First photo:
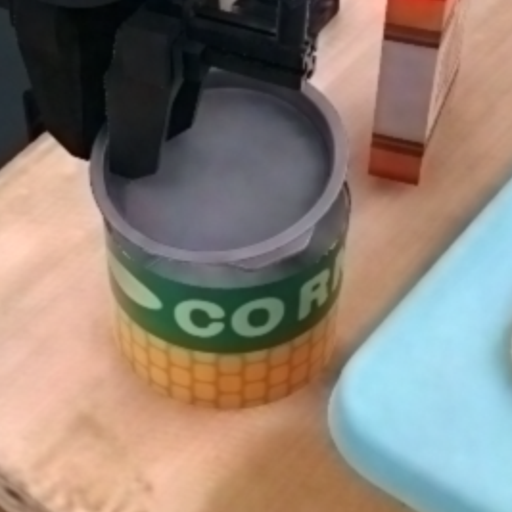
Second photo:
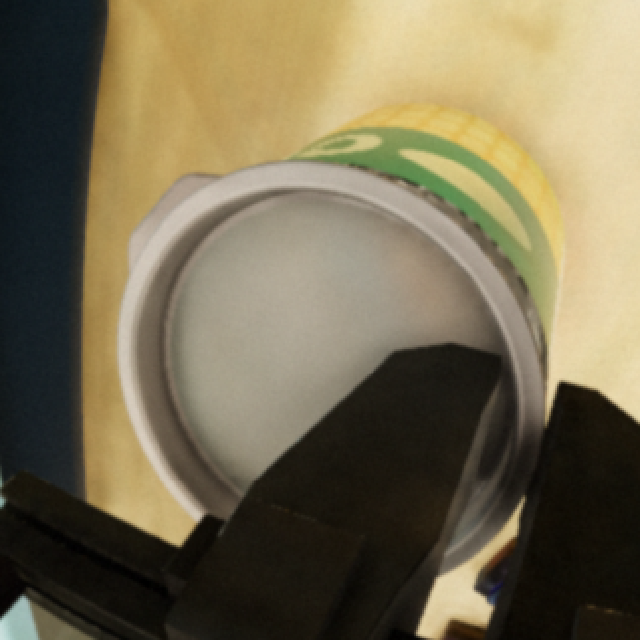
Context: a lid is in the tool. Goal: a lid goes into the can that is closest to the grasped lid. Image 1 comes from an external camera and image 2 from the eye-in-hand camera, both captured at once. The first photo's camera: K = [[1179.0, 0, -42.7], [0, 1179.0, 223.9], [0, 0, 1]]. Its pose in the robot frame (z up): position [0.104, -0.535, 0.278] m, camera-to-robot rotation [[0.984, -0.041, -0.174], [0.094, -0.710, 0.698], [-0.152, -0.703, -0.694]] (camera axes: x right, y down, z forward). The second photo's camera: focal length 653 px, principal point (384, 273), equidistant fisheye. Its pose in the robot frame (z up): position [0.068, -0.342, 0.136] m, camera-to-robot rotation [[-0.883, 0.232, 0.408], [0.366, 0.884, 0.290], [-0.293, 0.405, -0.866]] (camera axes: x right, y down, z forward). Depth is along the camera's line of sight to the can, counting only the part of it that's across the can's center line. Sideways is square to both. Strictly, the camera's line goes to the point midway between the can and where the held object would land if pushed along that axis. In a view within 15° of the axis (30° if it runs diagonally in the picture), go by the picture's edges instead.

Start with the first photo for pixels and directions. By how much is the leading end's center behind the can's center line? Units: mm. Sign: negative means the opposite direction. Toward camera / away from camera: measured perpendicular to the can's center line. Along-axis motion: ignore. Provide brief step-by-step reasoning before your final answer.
The first photo: leading end at (217, 175), can at (223, 202)
The second photo: leading end at (328, 381), can at (349, 353)
Let g be the gap along the axis, d the offset away from the first photo's camera, and s the offset to the right in the first photo
s ≈ -1.7 mm
In the first photo it looks 7.2 mm out along the axis: 0.72 g + 0.7 d = 7.2
In the second photo it looks -0.3 mm across the axis (right is positive): 0.75 d - 0.66 s = -0.3
Solving: g = 11.8 mm, d = -1.9 mm
Answer: -1.9

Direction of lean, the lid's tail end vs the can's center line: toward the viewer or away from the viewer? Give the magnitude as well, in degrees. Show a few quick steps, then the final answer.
Leading end at (217, 175)
10 mm back along its center line: (214, 152)
If it were straight, that would be at (217, 146)
The difference has a component of 4.6 px toward the viewer
At about 2.61 px/mm, that's 4.6 / 2.61 = 1.8 mm
Its tail end leans asin(1.8 / 10) = 10° that way, so its leading end points away from the viewer
Answer: Toward, 10°

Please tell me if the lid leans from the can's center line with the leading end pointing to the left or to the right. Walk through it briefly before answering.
Leading end at (217, 175)
10 mm back along its center line: (214, 152)
If it were straight, that would be at (217, 146)
The difference has a component of 2.6 px to the left
At about 4.0 px/mm, that's 2.6 / 4.0 = 0.6 mm
Its tail end leans asin(0.6 / 10) = 3° that way, so its leading end points to the right
Answer: Right
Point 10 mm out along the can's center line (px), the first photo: (223, 175)
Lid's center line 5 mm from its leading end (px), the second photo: (315, 394)
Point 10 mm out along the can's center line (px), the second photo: (327, 386)
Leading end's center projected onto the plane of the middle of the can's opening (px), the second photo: (354, 342)
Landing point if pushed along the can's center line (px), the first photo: (217, 207)
